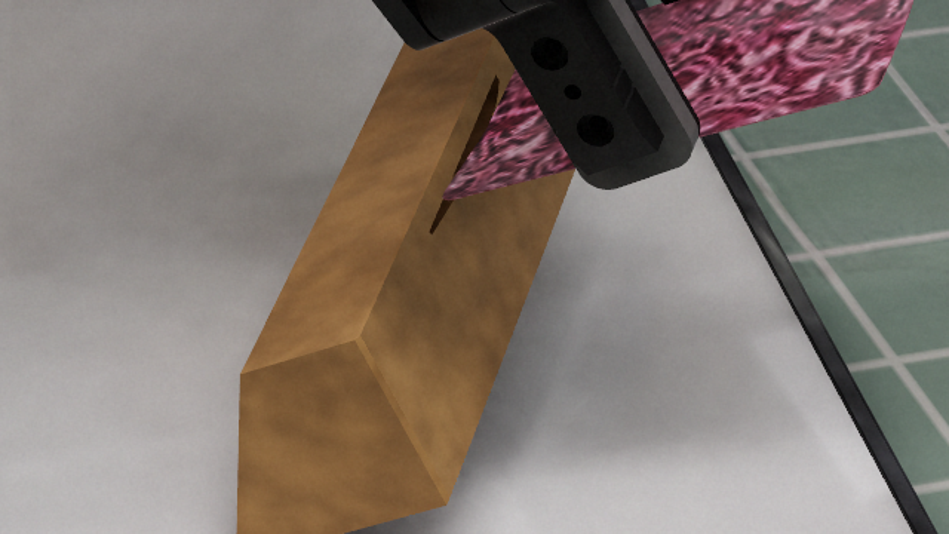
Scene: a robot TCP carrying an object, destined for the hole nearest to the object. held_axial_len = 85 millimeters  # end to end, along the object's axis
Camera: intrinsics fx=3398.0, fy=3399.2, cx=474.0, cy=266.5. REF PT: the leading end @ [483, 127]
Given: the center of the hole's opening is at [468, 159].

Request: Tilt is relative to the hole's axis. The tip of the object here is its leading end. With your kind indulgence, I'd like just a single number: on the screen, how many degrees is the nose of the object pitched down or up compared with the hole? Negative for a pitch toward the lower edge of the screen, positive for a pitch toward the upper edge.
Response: +1.9°
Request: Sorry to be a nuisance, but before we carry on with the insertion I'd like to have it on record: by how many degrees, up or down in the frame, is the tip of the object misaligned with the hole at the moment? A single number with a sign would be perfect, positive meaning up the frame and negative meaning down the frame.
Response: +1.9°
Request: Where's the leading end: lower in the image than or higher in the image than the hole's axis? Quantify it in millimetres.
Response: 4.7 mm higher
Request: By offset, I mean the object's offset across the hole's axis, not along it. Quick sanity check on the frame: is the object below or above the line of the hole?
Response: Above
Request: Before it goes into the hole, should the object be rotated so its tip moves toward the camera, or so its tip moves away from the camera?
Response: It should be rotated so its tip moves toward the camera.
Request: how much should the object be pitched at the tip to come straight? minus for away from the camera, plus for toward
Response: +3.7°
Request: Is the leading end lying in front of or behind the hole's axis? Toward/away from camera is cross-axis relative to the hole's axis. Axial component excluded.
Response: in front
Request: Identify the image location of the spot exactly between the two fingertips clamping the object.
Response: [680, 60]
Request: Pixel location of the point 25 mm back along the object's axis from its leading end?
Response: [602, 94]
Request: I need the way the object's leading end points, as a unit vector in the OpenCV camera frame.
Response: [-0.86, 0.22, 0.46]
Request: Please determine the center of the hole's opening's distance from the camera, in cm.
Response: 63.7 cm
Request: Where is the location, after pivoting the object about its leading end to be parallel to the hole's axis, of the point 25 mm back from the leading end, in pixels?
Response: [604, 89]
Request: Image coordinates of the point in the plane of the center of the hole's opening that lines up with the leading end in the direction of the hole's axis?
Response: [449, 138]
